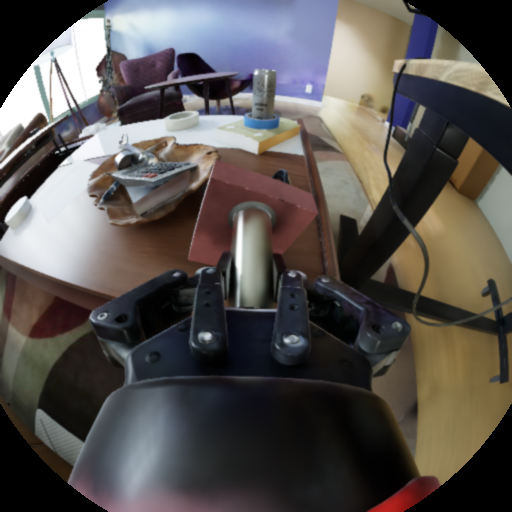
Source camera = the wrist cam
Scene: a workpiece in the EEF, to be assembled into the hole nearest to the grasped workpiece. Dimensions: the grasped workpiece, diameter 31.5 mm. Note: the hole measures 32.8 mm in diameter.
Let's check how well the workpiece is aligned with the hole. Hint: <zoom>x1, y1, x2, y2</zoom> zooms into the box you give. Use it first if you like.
<zoom>160, 180, 340, 360</zoom>
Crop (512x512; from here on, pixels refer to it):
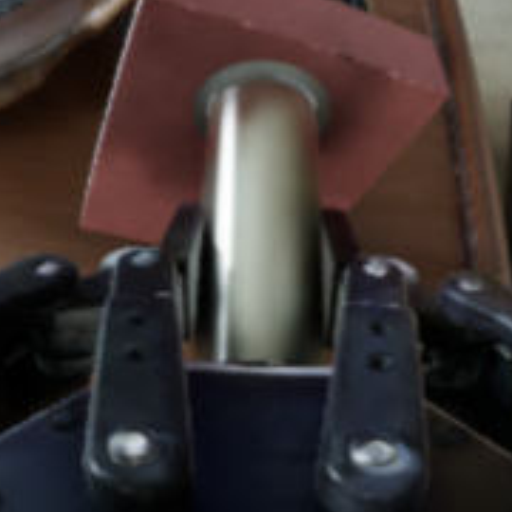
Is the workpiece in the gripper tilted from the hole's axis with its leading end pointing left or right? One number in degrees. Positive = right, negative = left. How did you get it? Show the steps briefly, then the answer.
Leading end at (262, 117)
50 mm back along its center line: (260, 272)
If it were straight, that would be at (263, 265)
The difference has a component of 2.3 px left
At about 4.07 px/mm, that's 2.3 / 4.07 = 0.6 mm
Its rear end leans asin(0.6 / 50) = 1° that way, so its leading end points right
So: 1
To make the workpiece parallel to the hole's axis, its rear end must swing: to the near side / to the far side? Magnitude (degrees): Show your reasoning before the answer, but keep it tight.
If it were straight, the workpiece would be seen about 45° from end-on
It's seen about 50° from end-on
Its rear end leans 50 - 45 = 5° to the far side, so its leading end points to the near side
So: Near side, 5°
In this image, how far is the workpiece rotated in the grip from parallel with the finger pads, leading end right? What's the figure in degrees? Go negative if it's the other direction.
-1
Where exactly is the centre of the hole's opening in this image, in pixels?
(261, 113)
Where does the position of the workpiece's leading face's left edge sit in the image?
(209, 117)
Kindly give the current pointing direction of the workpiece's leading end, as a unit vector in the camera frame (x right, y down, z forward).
[0.00, -0.86, 0.51]
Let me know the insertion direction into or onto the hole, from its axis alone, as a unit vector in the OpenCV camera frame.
[-0.01, -0.82, 0.57]
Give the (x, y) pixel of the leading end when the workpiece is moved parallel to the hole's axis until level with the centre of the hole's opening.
(262, 112)
